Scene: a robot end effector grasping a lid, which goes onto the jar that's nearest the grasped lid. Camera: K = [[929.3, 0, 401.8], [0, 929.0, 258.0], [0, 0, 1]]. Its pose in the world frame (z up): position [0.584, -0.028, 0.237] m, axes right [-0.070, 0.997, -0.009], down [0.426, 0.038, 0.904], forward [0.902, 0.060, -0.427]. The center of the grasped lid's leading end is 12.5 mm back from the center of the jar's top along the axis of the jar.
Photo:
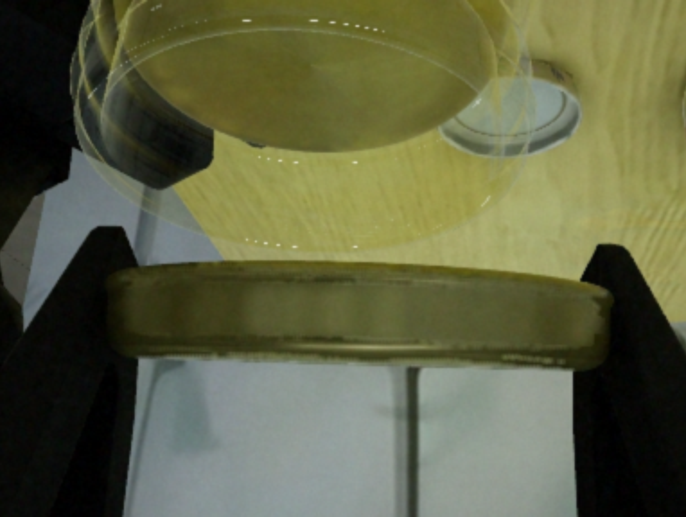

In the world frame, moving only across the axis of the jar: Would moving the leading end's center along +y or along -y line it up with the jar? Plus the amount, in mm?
7.0 mm -y

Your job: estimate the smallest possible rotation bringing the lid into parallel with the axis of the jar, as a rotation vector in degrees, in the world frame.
[0, -19, 0]

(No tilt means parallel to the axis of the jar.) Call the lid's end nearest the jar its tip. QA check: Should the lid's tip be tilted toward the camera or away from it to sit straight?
The tip should be tilted 19° away from the camera.

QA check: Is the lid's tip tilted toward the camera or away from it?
The tip is tilted 19° toward the camera.

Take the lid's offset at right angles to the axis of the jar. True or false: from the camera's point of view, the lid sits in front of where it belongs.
False

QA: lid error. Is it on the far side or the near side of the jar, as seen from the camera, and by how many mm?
Far side, 6.3 mm

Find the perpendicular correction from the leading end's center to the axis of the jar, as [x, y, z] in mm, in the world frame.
[-6.4, -7.0, 0.0]

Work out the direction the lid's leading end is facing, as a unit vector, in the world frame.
[-0.32, 0.00, -0.95]

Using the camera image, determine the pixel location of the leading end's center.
(362, 288)

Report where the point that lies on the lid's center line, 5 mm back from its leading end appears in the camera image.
(360, 332)

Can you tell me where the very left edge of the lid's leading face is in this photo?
(112, 278)

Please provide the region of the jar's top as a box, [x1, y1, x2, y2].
[72, 15, 528, 257]

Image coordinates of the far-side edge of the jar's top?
(306, 257)

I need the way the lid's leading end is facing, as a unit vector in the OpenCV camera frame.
[0.03, -0.99, 0.12]

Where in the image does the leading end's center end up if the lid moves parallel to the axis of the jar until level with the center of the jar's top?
(365, 193)

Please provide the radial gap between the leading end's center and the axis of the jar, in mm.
9.5
